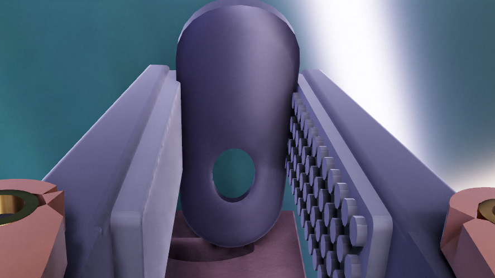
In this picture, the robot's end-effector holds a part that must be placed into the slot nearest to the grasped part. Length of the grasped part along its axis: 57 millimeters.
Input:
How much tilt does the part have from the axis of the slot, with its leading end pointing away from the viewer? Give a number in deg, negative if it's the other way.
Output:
+1

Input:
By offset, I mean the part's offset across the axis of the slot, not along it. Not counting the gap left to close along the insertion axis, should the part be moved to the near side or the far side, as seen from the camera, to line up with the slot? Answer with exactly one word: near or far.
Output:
near

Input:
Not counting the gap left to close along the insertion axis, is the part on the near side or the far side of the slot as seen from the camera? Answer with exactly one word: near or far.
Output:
far

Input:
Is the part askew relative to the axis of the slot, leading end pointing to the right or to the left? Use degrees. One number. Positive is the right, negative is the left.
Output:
-1

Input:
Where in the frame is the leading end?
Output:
(230, 240)

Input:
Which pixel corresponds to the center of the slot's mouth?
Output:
(202, 249)

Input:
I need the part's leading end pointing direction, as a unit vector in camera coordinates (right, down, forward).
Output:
[-0.04, 0.83, 0.55]

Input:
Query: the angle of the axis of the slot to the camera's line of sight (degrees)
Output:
48 degrees

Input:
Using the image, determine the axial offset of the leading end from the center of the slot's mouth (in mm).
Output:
1.0 mm

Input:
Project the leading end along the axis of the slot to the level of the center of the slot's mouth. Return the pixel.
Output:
(230, 244)

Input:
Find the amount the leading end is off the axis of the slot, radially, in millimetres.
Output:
6.9 mm
